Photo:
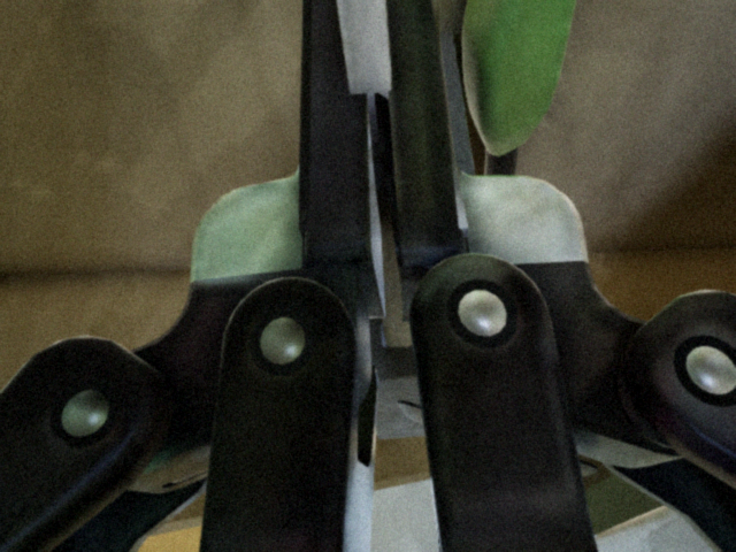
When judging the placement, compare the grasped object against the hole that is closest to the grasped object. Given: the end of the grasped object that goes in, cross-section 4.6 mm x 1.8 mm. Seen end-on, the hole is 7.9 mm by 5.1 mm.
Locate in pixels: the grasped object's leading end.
(399, 343)
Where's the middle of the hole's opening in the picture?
(402, 332)
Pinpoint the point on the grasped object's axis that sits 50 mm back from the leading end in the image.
(375, 123)
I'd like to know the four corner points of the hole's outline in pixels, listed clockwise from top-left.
(380, 321), (423, 317), (425, 343), (382, 347)
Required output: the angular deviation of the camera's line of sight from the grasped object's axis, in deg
30°
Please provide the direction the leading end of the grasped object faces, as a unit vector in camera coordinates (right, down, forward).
[0.09, 0.59, 0.80]
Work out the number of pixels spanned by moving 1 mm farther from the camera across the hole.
5.1
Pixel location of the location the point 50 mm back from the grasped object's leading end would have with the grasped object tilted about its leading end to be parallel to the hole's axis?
(365, 168)
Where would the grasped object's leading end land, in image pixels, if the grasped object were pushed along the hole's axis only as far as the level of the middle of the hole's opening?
(400, 350)
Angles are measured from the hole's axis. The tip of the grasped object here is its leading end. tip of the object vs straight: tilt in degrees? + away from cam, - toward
-7°
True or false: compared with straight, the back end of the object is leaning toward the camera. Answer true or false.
false
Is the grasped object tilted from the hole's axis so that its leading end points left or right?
left
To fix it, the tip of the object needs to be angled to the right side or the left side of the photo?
It needs to be angled to the right side.
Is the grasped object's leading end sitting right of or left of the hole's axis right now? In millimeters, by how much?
left, 1 mm
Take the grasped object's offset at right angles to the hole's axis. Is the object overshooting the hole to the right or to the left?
left
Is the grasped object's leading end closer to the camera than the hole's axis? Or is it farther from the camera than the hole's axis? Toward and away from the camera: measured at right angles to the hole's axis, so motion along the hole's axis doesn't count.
closer
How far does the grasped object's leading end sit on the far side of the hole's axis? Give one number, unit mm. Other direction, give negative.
-3
